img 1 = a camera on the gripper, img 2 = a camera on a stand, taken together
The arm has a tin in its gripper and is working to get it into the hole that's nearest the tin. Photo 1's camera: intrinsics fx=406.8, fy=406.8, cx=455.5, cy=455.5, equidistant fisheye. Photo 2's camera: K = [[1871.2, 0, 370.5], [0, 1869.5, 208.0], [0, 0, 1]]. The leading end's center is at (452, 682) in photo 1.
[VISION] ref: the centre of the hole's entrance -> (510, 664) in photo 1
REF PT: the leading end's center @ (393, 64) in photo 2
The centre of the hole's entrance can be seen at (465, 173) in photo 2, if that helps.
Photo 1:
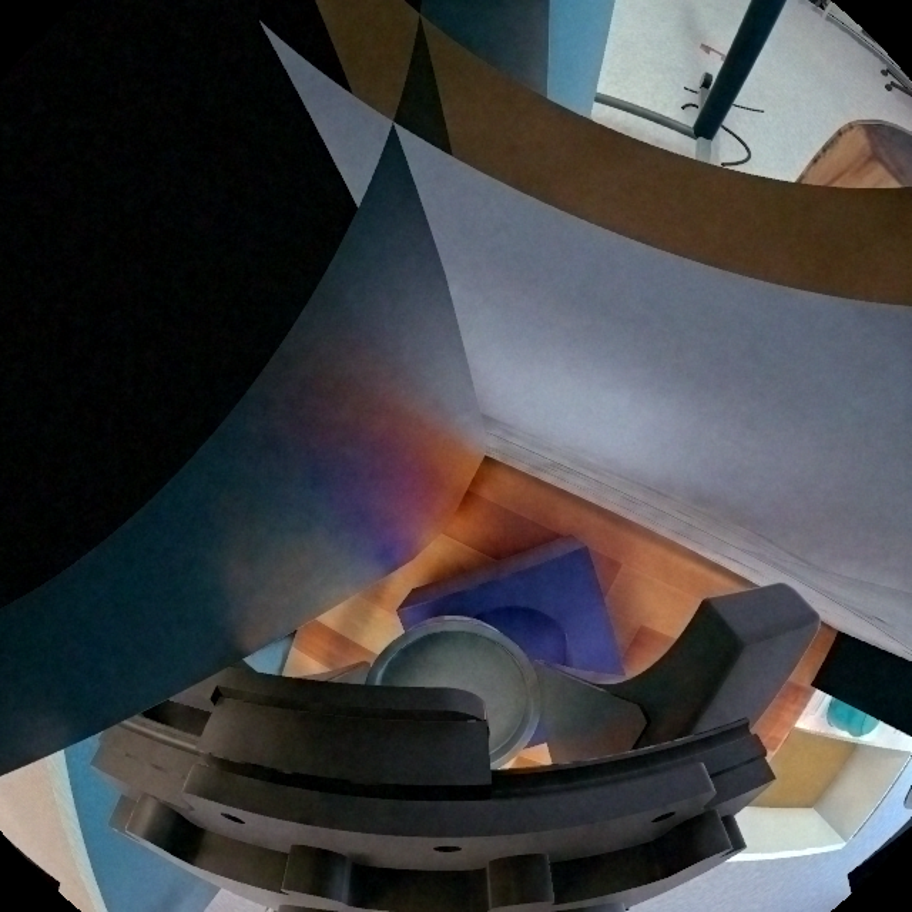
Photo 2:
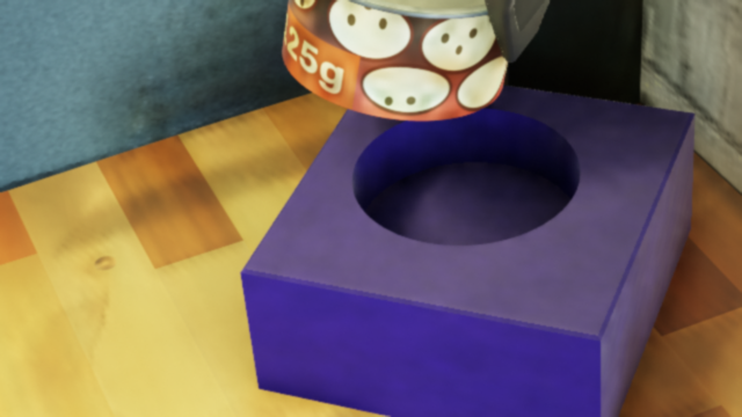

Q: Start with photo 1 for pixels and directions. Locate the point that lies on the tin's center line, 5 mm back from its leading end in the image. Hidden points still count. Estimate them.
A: (452, 685)
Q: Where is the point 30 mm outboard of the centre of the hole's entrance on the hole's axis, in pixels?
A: (512, 693)
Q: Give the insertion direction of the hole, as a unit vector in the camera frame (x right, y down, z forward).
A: [0.09, 0.06, 0.99]
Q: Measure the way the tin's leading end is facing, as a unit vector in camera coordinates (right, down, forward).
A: [-0.01, 0.27, 0.96]
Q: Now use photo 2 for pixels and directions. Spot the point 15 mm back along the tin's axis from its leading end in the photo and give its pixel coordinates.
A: (401, 16)
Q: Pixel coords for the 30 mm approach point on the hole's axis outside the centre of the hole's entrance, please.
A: (460, 84)
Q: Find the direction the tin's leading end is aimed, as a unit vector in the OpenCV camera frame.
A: [-0.14, 0.84, 0.53]
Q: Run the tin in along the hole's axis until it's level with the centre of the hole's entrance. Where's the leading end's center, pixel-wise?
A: (399, 137)
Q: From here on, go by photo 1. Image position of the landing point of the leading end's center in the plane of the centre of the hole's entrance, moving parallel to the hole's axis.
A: (457, 659)
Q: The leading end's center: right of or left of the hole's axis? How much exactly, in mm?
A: Left, 26.2 mm
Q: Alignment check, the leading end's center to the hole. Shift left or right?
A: Right
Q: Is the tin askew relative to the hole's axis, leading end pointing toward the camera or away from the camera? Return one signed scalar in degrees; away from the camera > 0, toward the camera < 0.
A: 13
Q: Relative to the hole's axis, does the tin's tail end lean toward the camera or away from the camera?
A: Toward
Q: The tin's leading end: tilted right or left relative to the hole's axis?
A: Left
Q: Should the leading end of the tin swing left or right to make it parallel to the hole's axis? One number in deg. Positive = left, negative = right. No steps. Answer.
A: -5
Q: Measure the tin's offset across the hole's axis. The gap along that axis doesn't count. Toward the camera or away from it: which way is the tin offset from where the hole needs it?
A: Toward
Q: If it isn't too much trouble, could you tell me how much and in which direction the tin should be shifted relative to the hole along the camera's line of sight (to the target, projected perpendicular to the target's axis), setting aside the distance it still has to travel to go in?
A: 1.5 mm away from the camera
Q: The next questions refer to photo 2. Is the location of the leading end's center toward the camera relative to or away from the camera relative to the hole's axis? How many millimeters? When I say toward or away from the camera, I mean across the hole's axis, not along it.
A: Away, 19.2 mm
